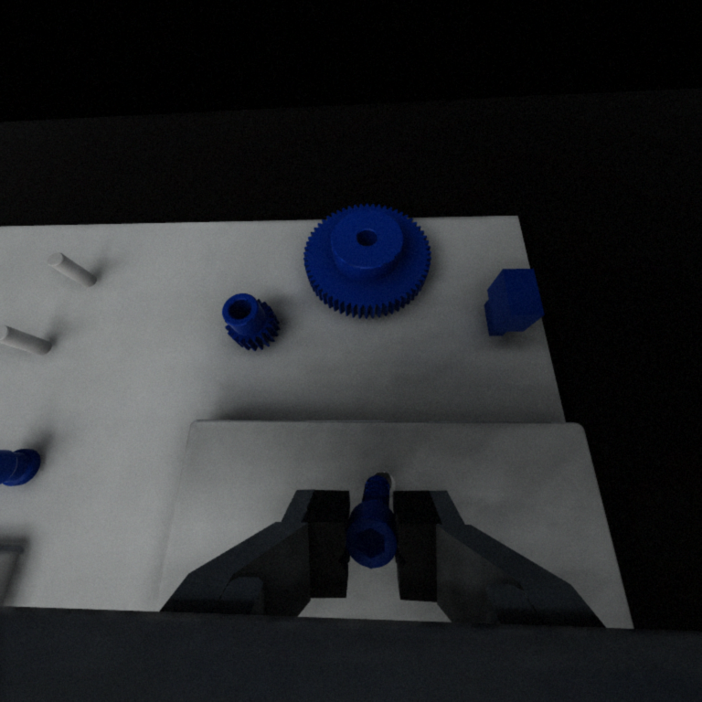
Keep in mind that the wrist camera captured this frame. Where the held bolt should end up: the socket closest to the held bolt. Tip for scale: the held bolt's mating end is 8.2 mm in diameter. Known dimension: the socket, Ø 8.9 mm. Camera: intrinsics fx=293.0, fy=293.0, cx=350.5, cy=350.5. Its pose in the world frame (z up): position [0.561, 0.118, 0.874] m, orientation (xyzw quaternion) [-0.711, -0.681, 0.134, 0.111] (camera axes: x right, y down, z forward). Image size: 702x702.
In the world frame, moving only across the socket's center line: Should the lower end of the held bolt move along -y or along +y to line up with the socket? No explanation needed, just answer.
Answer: +y
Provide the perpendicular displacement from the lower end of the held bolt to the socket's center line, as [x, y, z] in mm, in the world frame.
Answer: [0.3, 2.2, 0.0]
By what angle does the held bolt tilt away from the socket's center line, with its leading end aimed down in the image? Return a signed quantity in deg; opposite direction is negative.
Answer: -22
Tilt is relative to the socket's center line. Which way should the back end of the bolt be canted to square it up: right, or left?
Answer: It should be canted right.
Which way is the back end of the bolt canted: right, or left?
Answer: It's canted left.
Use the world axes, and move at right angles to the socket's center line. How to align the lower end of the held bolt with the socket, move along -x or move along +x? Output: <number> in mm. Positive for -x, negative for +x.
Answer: -0.3
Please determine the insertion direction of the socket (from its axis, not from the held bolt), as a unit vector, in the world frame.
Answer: [0.00, 0.00, -1.00]
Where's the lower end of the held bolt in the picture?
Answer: (377, 486)
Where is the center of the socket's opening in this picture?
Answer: (382, 485)
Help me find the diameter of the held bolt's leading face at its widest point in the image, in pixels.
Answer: 25 px
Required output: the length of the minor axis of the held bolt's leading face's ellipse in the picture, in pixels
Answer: 23 px
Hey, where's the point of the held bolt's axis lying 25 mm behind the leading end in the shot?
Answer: (371, 535)
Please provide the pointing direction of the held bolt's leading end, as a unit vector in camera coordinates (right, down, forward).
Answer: [0.15, -0.03, 0.99]
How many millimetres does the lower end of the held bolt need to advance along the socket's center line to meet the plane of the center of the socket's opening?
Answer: Unclear when looking along the axis: roughly 0 to 10 mm. A side view would settle it.
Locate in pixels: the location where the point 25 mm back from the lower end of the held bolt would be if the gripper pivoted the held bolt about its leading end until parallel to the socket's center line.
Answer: (381, 495)
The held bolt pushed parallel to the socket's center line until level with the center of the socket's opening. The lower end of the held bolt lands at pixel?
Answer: (376, 484)
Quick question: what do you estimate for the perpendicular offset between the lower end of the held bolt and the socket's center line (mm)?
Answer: 2.2 mm
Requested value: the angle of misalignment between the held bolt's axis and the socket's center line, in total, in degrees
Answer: 23°
